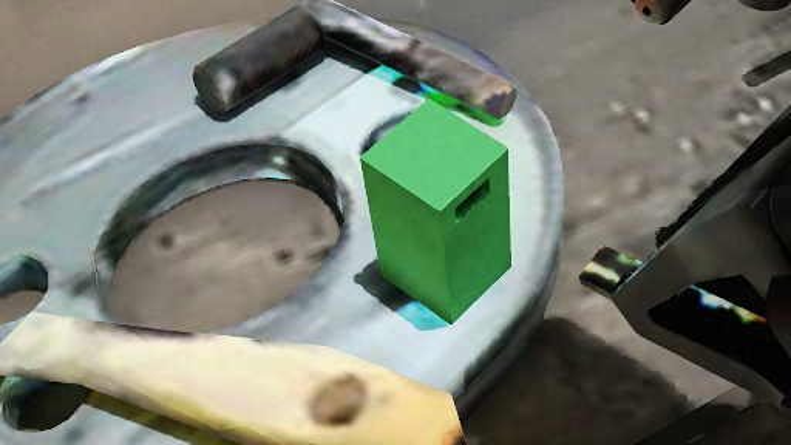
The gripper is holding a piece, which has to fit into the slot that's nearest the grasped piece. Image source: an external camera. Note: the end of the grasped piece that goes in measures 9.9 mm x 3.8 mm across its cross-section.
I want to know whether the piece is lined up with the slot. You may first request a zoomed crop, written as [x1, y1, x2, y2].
[410, 100, 680, 370]
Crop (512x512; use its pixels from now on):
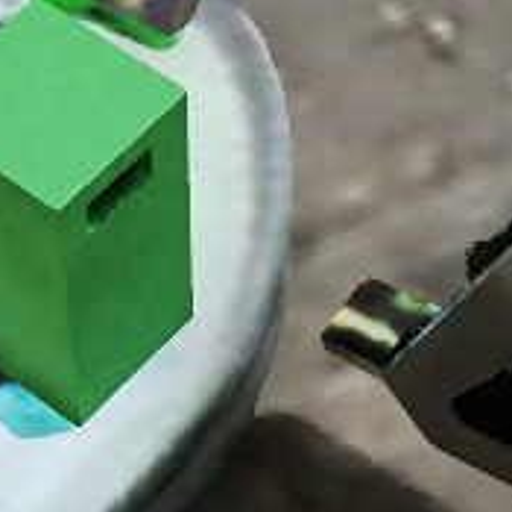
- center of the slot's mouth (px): [119, 190]
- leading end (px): [345, 312]
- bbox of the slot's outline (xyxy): [86, 145, 152, 236]
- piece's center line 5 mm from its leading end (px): [381, 330]
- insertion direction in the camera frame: [-0.73, -0.50, 0.47]
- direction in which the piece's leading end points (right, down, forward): [-0.72, -0.37, 0.58]
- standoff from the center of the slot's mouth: 30.6 mm
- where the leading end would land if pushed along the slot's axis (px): [145, 182]
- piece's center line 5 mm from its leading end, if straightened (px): [380, 335]
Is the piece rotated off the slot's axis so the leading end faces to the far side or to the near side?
far side
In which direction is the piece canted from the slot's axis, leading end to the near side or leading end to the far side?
far side
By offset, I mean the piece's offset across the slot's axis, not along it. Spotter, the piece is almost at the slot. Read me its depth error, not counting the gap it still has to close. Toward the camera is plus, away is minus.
-4.7 mm
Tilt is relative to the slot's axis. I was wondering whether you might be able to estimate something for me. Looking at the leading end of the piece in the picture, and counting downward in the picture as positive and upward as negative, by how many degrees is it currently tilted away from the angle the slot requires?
+6°
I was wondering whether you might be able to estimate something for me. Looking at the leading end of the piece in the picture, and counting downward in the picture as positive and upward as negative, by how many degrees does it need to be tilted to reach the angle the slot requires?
-6°
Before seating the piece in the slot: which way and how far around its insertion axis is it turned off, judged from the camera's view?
counterclockwise 8°
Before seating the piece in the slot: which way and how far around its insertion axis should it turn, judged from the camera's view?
clockwise 8°
